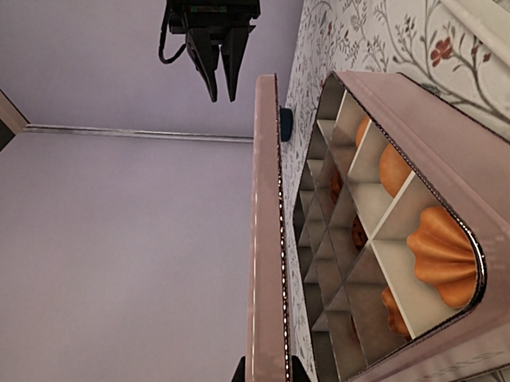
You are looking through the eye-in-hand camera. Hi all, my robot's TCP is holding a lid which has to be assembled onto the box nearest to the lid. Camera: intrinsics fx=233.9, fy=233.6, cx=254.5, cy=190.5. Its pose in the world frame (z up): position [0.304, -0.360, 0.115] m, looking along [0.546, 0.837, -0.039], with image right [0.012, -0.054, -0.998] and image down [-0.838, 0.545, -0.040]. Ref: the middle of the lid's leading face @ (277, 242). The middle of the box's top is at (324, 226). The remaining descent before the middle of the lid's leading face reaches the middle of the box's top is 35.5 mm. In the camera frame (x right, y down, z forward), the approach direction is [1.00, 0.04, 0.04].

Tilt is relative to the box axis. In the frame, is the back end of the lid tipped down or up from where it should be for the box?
down
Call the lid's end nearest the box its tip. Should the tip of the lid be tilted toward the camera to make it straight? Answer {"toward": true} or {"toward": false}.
{"toward": false}
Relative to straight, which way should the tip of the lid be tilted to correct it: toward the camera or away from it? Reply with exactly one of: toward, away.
away
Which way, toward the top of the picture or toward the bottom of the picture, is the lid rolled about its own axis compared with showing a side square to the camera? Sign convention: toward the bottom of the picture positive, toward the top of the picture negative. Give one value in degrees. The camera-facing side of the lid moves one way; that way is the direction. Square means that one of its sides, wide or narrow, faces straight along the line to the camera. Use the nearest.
-20.2
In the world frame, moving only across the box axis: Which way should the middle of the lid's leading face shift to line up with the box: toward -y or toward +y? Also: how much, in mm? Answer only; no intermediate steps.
12 mm -y
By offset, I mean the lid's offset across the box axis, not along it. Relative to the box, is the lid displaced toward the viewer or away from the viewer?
Away from the viewer
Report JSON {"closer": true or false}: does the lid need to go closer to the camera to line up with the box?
{"closer": true}
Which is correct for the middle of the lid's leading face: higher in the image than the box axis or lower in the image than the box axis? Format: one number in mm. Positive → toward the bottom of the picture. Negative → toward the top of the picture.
14
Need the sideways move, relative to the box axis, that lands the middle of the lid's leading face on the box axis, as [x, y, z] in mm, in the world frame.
[9.9, -12.1, 0.0]
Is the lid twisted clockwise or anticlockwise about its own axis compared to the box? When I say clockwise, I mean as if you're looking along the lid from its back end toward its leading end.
Clockwise
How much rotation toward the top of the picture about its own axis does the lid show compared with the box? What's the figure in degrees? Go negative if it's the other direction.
-15.1
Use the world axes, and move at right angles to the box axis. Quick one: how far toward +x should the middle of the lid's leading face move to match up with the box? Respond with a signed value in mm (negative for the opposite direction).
10
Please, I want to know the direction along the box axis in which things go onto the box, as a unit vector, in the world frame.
[0.00, 0.00, -1.00]
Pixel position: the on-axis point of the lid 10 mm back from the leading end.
(264, 242)
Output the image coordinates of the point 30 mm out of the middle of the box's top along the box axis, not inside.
(285, 225)
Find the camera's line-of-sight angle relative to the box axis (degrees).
71.1
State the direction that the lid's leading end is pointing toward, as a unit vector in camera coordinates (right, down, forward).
[1.00, -0.01, -0.06]
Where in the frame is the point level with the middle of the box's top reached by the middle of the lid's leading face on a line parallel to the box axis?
(321, 244)
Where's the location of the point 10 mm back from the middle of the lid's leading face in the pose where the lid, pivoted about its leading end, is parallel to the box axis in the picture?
(264, 242)
